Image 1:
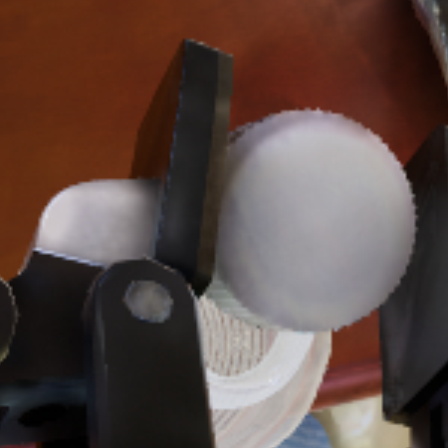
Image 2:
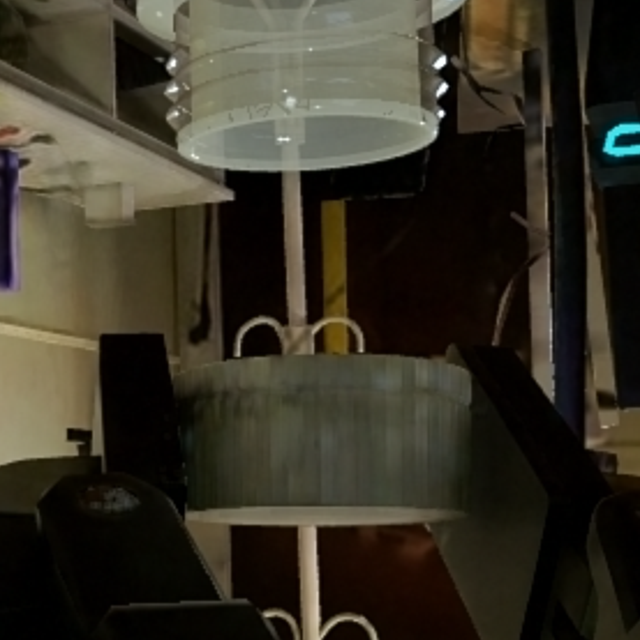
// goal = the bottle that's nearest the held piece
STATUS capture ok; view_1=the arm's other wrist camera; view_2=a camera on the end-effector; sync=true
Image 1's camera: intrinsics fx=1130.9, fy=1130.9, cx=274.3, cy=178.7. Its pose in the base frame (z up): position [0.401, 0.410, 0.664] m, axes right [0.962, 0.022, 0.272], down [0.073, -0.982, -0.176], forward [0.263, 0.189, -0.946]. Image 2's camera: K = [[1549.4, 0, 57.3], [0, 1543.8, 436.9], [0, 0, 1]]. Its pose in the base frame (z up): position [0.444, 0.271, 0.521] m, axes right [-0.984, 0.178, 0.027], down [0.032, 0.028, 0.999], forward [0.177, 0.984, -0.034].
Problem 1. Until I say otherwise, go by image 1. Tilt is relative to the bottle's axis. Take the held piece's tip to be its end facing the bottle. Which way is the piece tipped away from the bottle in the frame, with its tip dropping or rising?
rising
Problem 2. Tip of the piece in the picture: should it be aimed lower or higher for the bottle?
lower
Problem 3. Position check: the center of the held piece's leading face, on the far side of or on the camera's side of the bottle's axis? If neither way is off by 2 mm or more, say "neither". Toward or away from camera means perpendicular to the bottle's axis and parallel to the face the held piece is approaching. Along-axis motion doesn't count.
Far side
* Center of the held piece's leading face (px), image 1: (281, 224)
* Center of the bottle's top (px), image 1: (243, 309)
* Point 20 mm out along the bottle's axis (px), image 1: (278, 300)
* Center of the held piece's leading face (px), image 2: (318, 377)
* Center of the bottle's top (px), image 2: (306, 145)
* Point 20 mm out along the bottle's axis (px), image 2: (312, 349)
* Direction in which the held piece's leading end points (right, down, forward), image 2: [0.01, -0.99, 0.12]
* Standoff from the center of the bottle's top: 22 mm
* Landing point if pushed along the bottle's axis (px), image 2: (311, 166)
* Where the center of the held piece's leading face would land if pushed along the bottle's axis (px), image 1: (243, 243)
